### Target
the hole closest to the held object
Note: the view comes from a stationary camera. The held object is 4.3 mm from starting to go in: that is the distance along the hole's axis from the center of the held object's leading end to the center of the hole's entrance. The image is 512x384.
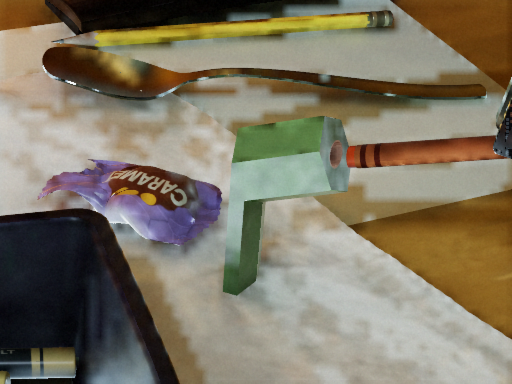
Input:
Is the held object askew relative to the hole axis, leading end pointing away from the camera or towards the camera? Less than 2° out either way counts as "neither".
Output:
towards

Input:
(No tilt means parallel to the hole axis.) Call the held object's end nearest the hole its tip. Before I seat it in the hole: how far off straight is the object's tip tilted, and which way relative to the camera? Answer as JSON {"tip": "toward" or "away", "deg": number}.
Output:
{"tip": "toward", "deg": 12}

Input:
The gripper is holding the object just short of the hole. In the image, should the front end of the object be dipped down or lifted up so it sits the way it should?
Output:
down

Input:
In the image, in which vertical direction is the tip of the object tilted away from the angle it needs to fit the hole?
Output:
Up

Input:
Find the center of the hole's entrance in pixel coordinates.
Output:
[336, 154]

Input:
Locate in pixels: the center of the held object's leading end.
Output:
[348, 157]

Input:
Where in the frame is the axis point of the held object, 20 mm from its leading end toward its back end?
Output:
[404, 153]

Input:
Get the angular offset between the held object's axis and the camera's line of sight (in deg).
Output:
80

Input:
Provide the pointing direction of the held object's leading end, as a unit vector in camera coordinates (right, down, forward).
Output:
[-0.97, 0.06, 0.24]

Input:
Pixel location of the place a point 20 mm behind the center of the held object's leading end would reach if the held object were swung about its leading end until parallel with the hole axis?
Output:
[401, 150]

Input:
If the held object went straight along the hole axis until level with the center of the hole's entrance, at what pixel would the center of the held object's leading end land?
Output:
[337, 158]

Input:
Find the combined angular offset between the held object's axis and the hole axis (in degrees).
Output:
12

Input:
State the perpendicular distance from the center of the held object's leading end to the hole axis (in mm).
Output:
1.7
